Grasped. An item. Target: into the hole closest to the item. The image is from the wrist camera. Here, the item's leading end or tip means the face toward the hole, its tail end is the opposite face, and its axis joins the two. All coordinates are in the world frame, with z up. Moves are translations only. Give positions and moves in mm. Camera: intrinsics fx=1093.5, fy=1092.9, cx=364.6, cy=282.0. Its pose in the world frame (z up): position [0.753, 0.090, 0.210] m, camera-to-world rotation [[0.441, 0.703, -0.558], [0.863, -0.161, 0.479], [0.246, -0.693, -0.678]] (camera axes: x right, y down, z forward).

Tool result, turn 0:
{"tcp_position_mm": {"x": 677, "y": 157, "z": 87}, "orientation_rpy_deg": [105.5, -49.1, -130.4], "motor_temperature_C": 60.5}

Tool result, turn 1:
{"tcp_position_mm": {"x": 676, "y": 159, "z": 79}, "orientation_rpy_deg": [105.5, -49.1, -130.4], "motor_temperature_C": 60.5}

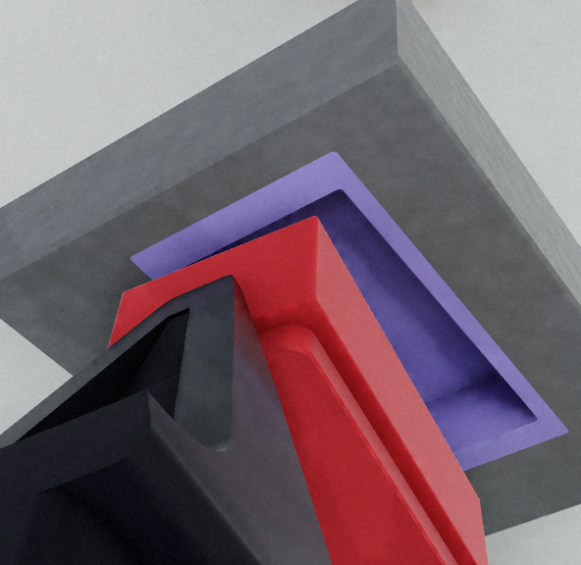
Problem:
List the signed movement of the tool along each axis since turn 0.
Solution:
{"x": -1, "y": 2, "z": -8}

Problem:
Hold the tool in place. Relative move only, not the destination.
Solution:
{"x": 0, "y": 0, "z": 0}

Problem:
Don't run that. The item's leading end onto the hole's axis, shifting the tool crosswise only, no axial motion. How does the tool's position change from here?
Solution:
{"x": 4, "y": 8, "z": -2}

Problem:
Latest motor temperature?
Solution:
60.5 C
